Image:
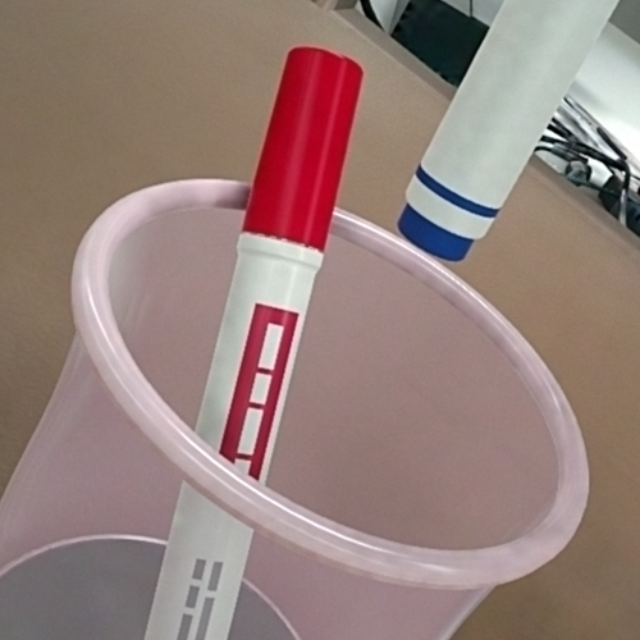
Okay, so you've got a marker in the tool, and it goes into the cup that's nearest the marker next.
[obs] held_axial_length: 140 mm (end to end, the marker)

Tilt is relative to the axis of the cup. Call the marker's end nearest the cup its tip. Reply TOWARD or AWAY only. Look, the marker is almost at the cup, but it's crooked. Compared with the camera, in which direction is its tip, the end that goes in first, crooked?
TOWARD
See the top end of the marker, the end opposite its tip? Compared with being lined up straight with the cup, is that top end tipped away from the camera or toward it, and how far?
Away from the camera, 8 degrees.
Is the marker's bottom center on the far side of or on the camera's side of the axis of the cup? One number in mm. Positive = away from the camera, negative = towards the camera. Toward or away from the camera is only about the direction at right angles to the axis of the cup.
-1
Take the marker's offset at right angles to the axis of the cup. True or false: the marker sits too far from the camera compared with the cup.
False
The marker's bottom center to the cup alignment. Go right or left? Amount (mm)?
left, 1 mm
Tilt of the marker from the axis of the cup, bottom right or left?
right
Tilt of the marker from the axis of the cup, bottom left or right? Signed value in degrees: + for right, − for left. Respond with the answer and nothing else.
+4
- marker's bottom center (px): (429, 242)
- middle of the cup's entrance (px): (361, 343)
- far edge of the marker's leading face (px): (435, 234)
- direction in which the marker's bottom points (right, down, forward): [-0.47, 0.83, 0.31]
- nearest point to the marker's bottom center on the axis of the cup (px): (428, 237)
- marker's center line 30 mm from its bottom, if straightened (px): (538, 71)
